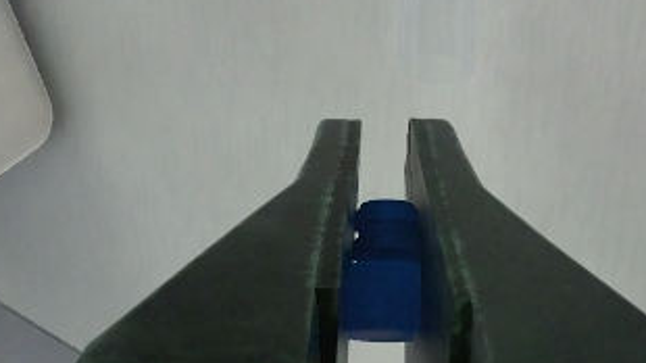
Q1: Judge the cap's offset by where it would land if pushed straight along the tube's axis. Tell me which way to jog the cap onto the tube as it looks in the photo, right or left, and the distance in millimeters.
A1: Right, 5.9 millimeters
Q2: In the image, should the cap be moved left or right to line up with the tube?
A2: Right
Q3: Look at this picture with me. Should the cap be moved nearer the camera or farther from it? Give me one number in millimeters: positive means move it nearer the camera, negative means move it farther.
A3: -3.1 mm
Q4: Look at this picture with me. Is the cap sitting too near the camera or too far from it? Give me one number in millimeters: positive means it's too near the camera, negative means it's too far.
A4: +3.1 mm
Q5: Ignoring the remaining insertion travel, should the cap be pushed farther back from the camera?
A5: Yes.
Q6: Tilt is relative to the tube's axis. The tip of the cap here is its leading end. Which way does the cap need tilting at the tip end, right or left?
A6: Right
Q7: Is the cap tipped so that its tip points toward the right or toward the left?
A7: Its tip points toward the left.
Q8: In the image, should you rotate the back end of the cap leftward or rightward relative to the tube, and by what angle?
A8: Leftward, 2°
